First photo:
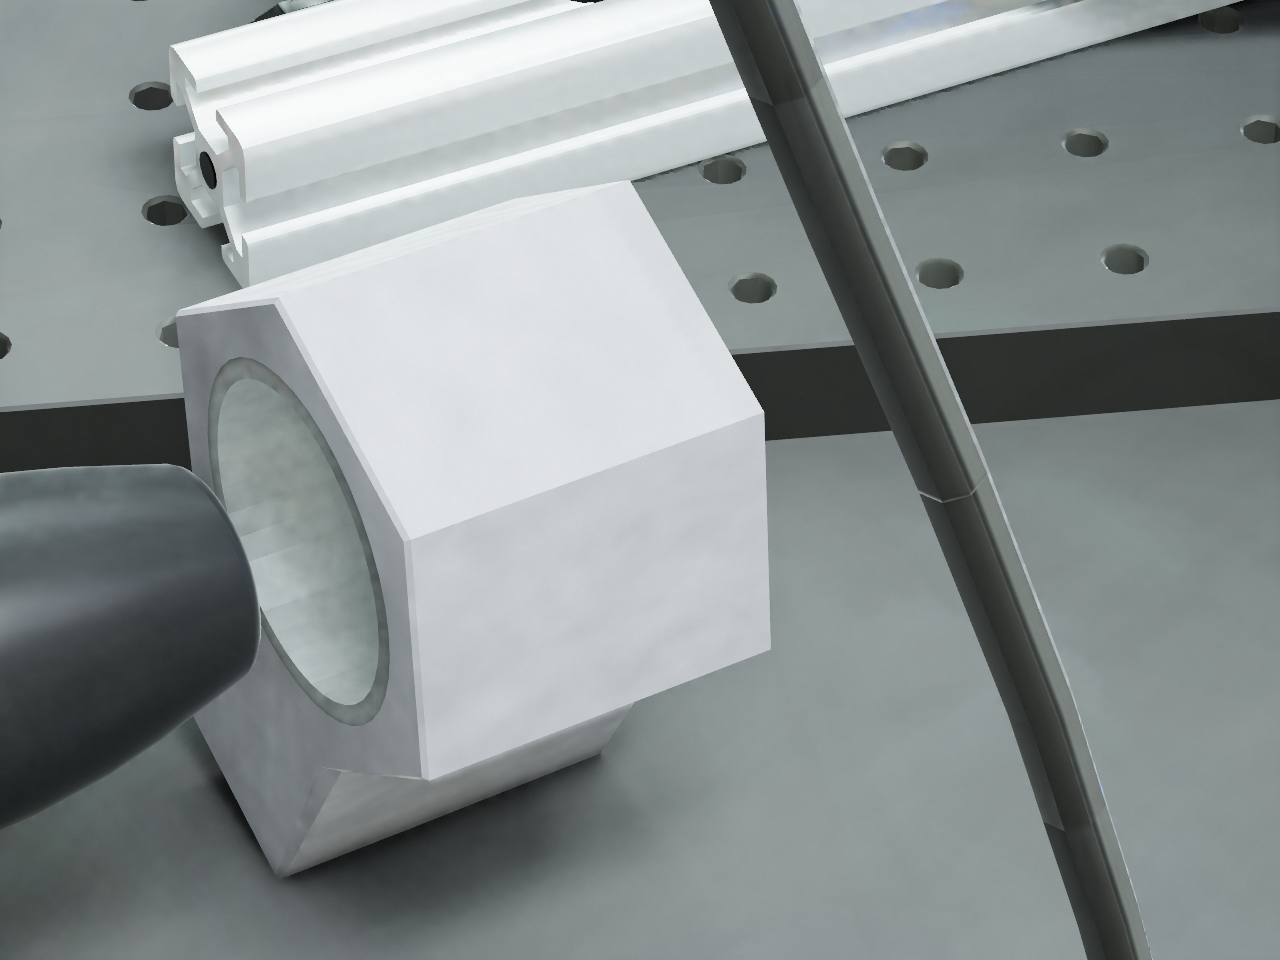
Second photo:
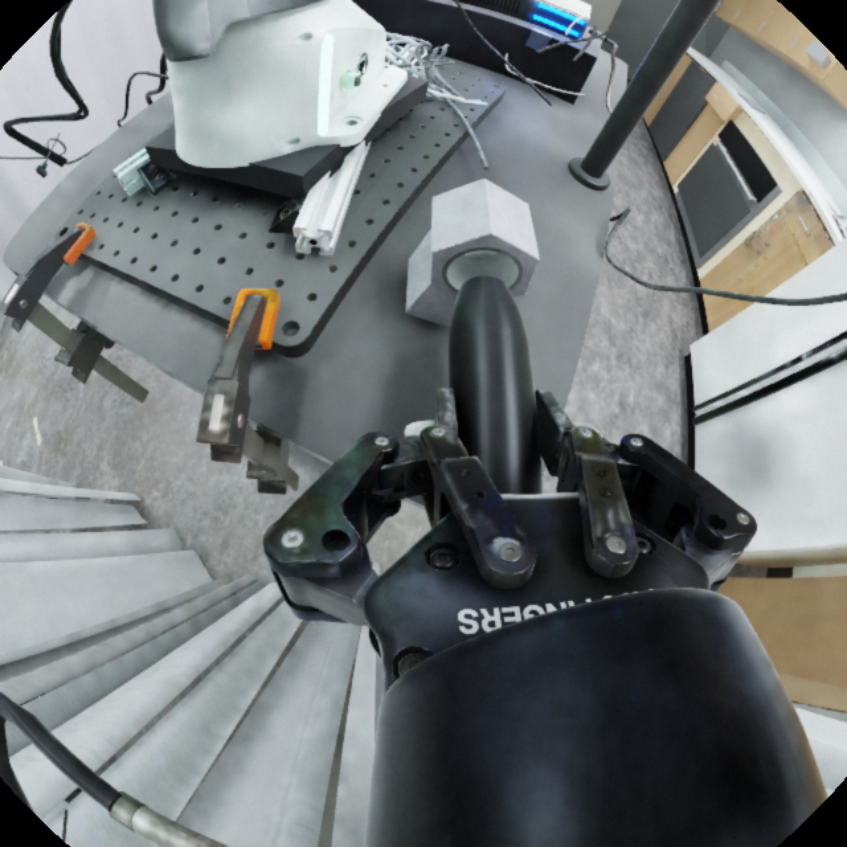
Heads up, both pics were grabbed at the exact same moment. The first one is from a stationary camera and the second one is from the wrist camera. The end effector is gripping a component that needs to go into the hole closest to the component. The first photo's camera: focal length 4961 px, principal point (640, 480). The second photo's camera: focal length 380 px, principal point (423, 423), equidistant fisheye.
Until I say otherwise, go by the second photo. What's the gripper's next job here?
It's lined up and straight, so guide it straight in.
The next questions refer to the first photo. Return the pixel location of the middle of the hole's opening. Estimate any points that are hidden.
(296, 542)
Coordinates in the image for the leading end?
(214, 567)
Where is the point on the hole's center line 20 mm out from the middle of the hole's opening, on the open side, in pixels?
(135, 600)
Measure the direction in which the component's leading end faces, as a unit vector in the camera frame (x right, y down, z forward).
[0.85, -0.31, 0.43]
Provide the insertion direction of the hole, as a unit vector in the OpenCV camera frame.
[0.86, -0.31, 0.41]
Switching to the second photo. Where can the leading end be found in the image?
(483, 288)
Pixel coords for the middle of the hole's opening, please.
(482, 274)
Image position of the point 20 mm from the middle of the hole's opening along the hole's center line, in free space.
(484, 304)
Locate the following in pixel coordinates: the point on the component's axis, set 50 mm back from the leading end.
(490, 374)
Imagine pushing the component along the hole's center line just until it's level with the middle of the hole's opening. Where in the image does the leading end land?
(482, 274)
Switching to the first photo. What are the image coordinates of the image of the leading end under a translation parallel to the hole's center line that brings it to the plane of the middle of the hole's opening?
(295, 539)
